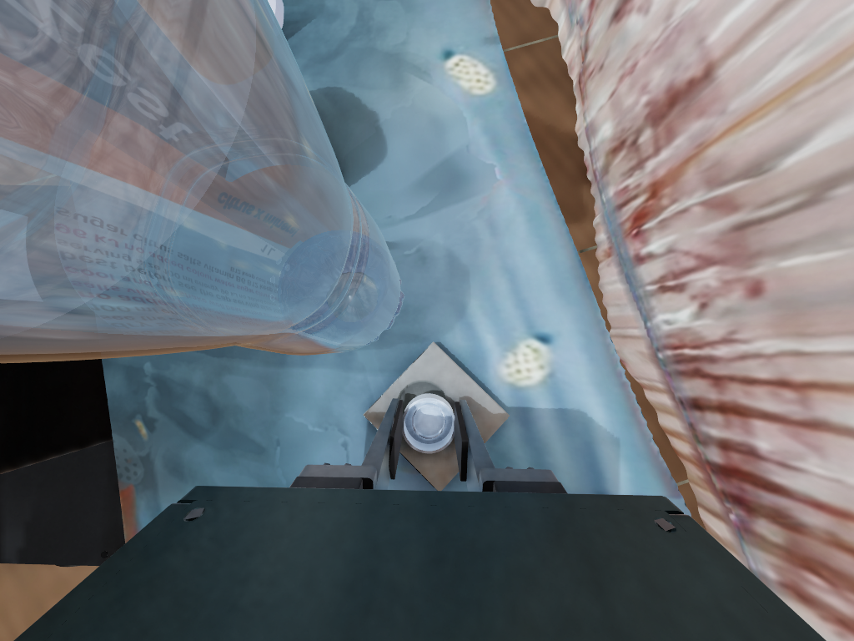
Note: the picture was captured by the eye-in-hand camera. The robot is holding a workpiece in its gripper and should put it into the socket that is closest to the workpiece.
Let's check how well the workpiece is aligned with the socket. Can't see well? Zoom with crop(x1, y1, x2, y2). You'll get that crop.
crop(360, 350, 510, 500)
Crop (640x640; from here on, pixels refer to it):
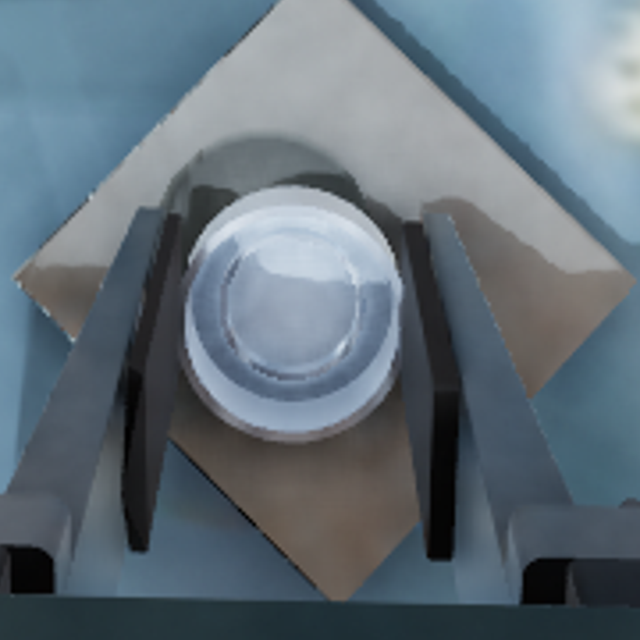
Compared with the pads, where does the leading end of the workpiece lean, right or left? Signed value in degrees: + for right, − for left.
0
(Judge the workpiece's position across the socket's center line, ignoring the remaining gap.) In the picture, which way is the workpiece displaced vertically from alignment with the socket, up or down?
Down
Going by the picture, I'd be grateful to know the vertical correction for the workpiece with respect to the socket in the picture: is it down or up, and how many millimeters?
Up, 6.7 mm
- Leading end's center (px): [292, 295]
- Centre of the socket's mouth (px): [262, 244]
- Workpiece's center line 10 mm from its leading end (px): [291, 318]
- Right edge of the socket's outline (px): [374, 244]
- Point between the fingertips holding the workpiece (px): [291, 287]
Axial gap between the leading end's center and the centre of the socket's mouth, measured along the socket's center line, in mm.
Can't tell exactly from nearly end-on: roughly 0 to 15 mm. A side view would help.
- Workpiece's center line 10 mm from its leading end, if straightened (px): [292, 314]
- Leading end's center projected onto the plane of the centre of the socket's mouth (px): [291, 287]
